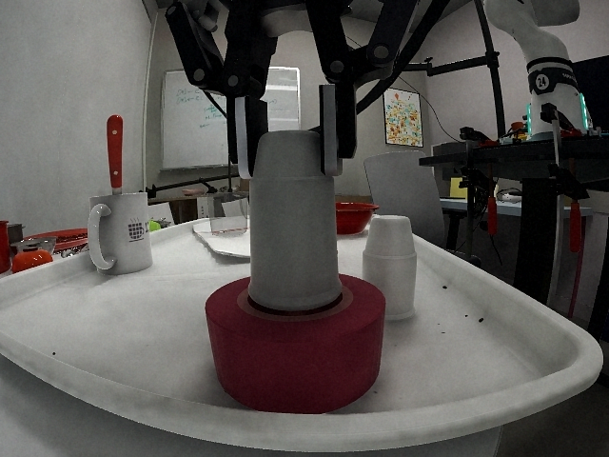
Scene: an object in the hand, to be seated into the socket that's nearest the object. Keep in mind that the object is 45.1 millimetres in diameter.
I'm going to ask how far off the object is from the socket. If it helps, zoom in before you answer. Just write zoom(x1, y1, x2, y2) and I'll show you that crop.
zoom(180, 80, 490, 390)
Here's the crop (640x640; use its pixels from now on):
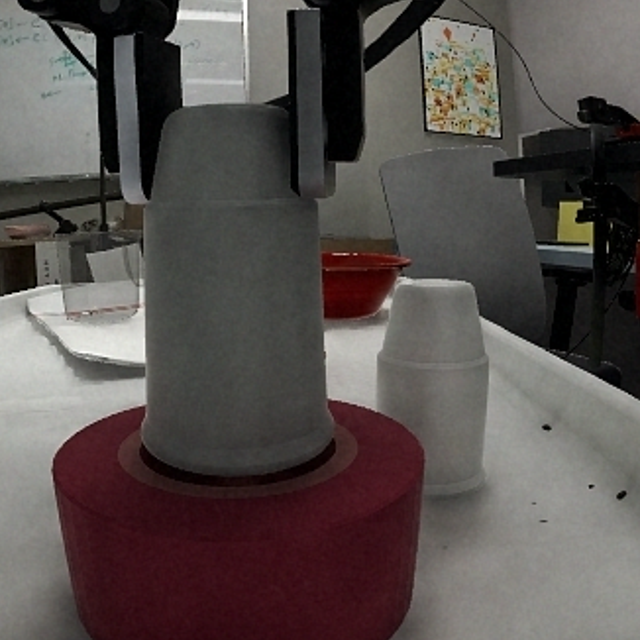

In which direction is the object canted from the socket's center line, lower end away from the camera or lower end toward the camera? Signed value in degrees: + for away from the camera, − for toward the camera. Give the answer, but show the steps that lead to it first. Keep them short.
If it were straight, the object would be seen about 70° from end-on
It's seen about 65° from end-on
Its top leans 70 - 65 = 5° toward the camera, so its lower end points away from the camera
Answer: 5

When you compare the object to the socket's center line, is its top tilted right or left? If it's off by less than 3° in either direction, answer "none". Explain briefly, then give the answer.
Lower end at [237, 431]
50 mm back along its center line: [231, 214]
If it were straight, that would be at [230, 214]
The difference has a component of 0.5 px right
At about 4.59 px/mm, that's 0.5 / 4.59 = 0.1 mm
Its top leans asin(0.1 / 50) = 0° that way
Answer: none

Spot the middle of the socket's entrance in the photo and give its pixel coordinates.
[237, 444]

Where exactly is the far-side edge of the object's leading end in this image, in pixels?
[236, 396]

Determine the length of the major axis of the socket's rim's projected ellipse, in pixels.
197 px

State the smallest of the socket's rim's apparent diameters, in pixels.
73 px

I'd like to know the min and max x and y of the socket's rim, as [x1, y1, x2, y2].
[139, 413, 336, 486]

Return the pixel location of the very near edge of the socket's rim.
[239, 486]

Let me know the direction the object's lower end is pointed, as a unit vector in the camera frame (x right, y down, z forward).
[0.02, 0.98, 0.21]

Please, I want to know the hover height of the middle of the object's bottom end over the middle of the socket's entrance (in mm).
3.4 mm

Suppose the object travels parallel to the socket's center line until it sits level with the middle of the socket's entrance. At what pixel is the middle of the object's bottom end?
[238, 444]

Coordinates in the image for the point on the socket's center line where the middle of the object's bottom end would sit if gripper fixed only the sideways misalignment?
[237, 431]
